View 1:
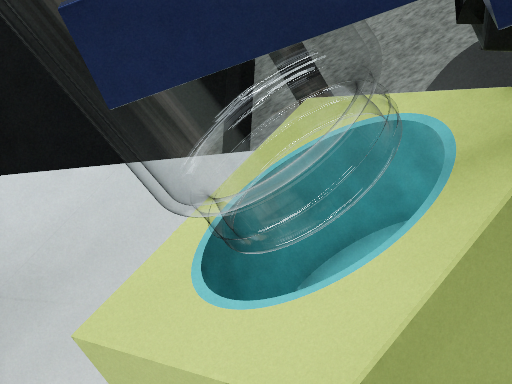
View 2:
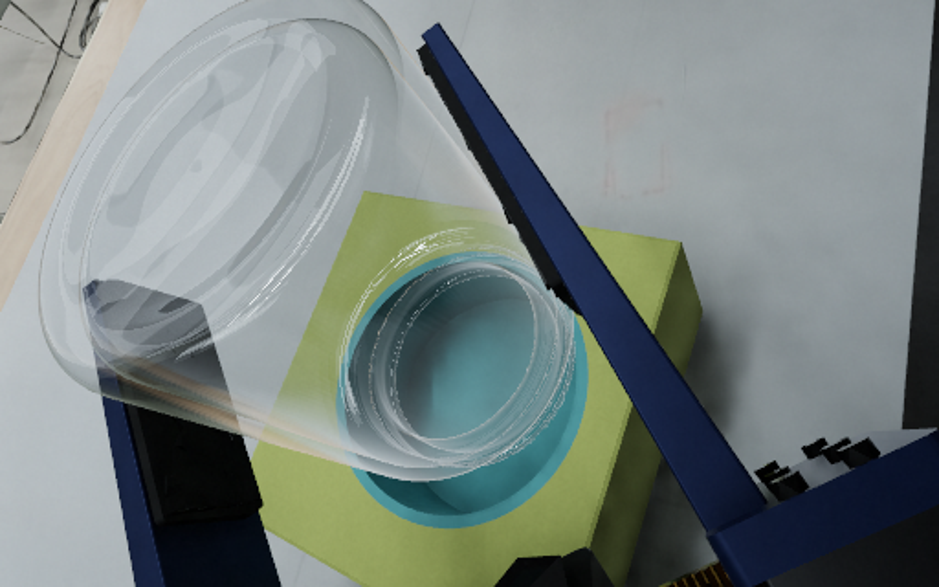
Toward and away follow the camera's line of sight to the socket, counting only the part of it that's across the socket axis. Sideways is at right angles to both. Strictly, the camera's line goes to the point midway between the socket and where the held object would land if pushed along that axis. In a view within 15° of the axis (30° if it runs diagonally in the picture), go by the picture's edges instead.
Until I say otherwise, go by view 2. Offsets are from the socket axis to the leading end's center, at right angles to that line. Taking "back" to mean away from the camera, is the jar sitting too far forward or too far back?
too far forward
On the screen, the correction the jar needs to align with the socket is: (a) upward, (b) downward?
(b) downward
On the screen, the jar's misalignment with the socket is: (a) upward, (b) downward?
(a) upward
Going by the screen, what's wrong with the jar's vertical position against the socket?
It's high
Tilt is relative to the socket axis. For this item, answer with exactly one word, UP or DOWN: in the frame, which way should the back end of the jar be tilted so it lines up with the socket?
DOWN
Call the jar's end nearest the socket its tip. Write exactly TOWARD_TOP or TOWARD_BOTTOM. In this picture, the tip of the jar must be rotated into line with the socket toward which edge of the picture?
TOWARD_TOP
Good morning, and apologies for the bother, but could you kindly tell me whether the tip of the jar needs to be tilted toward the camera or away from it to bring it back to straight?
Away
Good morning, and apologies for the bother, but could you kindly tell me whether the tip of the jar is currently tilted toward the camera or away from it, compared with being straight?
Toward
